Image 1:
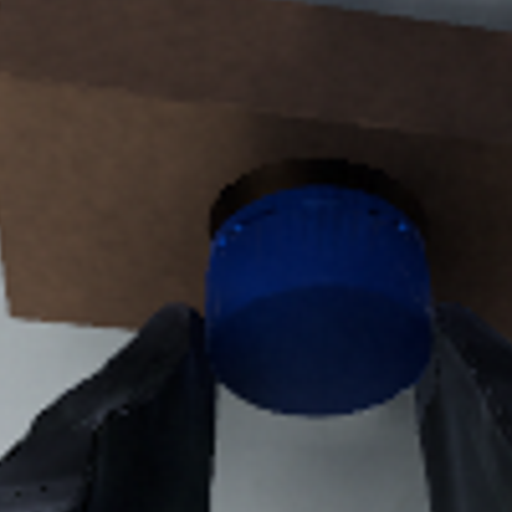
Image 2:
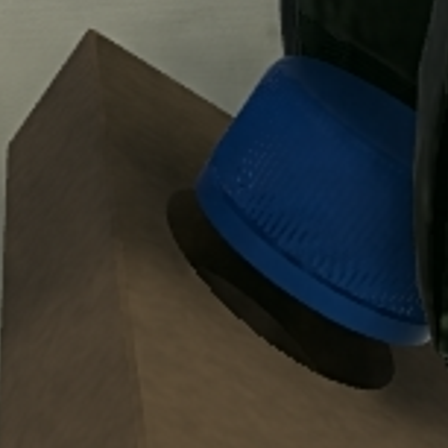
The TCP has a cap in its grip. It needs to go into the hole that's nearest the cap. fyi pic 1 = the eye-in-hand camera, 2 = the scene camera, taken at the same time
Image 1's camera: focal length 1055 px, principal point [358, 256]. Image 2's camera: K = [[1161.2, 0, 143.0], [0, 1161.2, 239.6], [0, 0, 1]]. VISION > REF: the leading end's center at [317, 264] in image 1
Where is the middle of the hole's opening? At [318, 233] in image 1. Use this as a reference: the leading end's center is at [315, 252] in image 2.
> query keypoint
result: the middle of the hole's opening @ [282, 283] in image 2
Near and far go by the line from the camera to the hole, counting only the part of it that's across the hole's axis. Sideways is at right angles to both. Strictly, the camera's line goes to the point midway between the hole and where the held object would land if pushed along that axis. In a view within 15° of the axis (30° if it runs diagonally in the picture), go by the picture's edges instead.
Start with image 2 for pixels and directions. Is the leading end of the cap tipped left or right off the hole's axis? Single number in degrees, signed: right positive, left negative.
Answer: 5

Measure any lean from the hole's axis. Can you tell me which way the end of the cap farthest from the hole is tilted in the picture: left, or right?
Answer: Left

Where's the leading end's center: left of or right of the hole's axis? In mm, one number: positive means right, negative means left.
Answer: 0
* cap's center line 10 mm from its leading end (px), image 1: [319, 322]
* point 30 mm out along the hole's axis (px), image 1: [313, 429]
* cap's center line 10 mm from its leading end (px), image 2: [369, 175]
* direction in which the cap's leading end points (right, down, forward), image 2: [-0.49, 0.78, 0.38]
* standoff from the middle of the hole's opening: 5 mm
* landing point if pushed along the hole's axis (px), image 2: [286, 286]
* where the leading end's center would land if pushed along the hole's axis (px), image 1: [318, 236]
